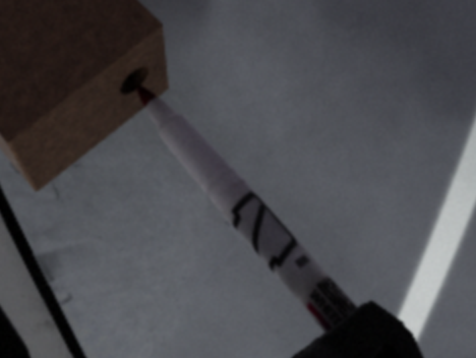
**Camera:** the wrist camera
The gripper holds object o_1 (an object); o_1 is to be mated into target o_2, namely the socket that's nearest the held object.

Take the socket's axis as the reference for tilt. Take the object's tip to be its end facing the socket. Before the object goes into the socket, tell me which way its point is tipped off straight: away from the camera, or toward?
Away
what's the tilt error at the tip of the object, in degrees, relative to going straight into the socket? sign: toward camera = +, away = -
-5°
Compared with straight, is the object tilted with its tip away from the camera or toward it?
It's tilted with its tip away from the camera.
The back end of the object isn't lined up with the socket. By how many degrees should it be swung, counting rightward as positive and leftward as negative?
+3°
